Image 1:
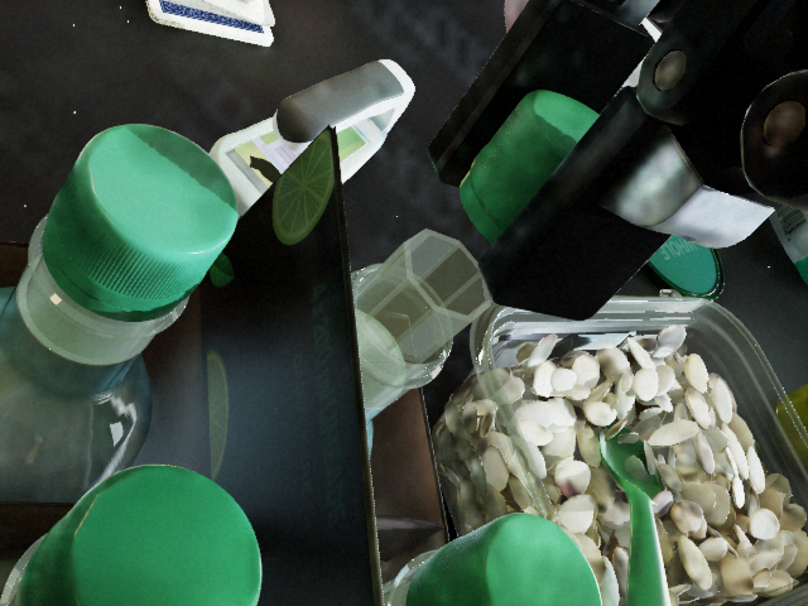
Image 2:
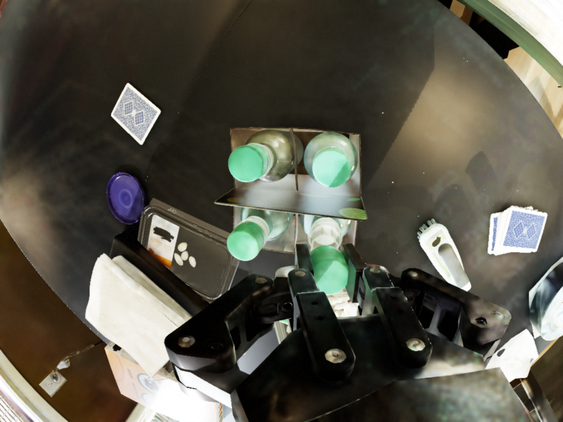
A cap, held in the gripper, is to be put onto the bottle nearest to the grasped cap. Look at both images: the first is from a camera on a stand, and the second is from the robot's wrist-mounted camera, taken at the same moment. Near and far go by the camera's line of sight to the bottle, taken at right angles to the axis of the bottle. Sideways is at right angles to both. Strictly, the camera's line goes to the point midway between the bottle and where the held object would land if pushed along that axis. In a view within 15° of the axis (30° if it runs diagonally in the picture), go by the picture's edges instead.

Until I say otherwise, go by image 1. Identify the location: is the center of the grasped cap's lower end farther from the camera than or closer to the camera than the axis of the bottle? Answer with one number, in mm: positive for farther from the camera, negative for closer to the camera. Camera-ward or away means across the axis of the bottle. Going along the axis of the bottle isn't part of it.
+2.9
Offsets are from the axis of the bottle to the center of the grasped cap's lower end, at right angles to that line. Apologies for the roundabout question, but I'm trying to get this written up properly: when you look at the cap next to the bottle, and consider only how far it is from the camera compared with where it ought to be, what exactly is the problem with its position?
It's too far from the camera
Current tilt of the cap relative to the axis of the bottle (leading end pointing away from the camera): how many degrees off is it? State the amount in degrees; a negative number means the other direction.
-5
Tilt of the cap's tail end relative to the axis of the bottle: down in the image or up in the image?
Up
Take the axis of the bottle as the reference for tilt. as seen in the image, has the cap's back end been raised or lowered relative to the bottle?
it's been raised.
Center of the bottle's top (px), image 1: (447, 274)
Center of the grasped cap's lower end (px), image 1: (518, 222)
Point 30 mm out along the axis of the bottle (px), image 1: (556, 176)
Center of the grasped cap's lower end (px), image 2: (324, 262)
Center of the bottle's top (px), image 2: (324, 247)
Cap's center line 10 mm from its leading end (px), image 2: (327, 270)
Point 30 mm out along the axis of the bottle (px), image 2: (323, 267)
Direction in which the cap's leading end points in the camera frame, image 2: [0.01, -0.26, 0.97]
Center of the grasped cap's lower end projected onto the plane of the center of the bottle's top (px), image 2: (325, 251)
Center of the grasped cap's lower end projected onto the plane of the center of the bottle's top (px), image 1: (460, 274)
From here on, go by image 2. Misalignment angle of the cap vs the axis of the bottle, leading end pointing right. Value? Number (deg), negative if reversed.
-9
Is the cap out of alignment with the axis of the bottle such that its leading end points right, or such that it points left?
Left
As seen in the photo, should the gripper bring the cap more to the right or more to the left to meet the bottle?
It should bring it more to the left.
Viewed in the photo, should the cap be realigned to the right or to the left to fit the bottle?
Left
